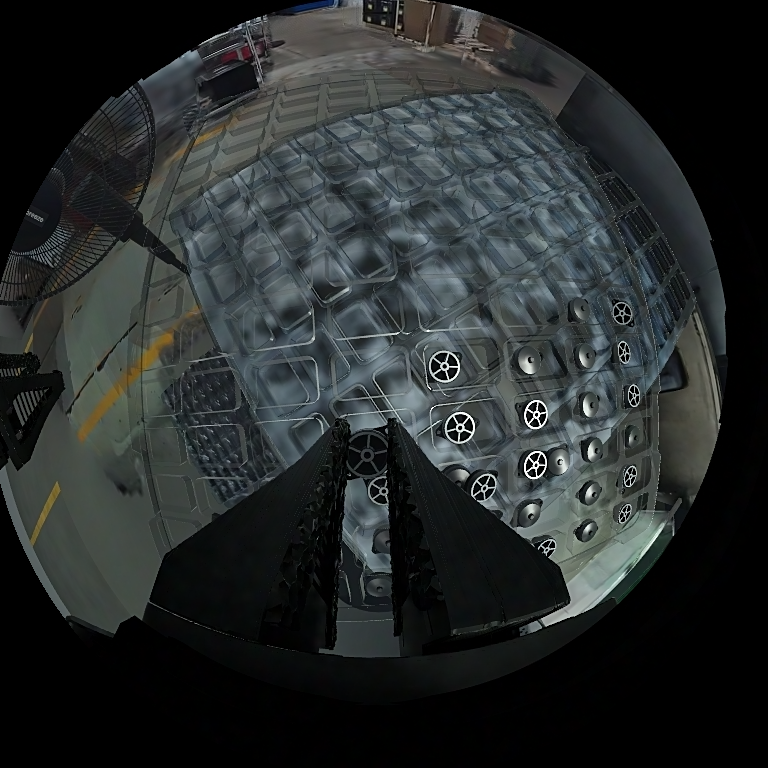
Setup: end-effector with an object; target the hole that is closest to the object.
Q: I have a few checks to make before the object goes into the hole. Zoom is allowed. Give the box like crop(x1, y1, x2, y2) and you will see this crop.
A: crop(270, 360, 430, 520)
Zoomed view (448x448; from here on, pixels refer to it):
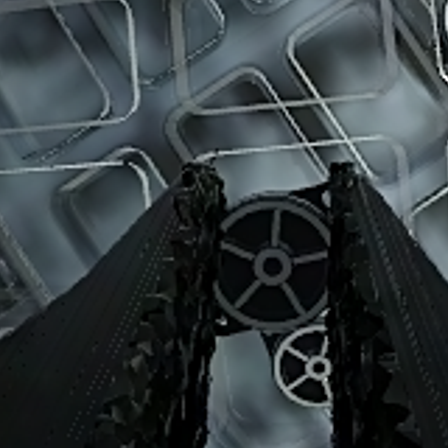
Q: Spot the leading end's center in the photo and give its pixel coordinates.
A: [274, 258]
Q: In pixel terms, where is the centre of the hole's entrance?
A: [300, 214]
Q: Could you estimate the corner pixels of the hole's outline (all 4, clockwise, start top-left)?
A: [180, 154], [406, 131], [419, 271], [197, 293]
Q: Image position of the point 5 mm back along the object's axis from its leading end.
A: [272, 264]
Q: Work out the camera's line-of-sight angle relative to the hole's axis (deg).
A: 8 degrees
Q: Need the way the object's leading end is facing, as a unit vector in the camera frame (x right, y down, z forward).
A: [-0.02, 0.08, 1.00]
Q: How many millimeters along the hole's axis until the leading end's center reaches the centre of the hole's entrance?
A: Hard to tell when looking along the axis: probably 30 to 46 mm. A side view would settle it.
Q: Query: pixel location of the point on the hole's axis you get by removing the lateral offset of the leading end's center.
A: [300, 249]
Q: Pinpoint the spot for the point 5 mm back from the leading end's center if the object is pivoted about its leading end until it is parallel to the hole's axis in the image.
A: [272, 265]
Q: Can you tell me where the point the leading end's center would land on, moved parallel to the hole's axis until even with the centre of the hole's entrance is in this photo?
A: [281, 220]
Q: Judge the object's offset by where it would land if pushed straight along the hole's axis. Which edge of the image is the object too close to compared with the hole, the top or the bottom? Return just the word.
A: bottom
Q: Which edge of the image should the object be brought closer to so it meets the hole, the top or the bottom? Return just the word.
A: top
